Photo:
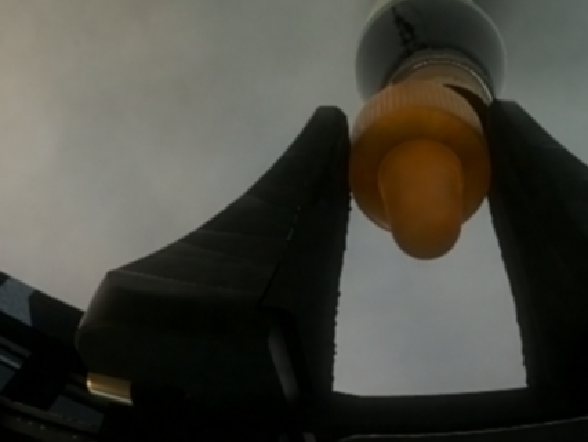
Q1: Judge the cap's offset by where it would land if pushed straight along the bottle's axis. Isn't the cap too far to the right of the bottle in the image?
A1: No
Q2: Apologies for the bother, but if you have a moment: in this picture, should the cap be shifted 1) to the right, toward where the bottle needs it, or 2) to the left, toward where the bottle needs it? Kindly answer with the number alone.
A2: 1
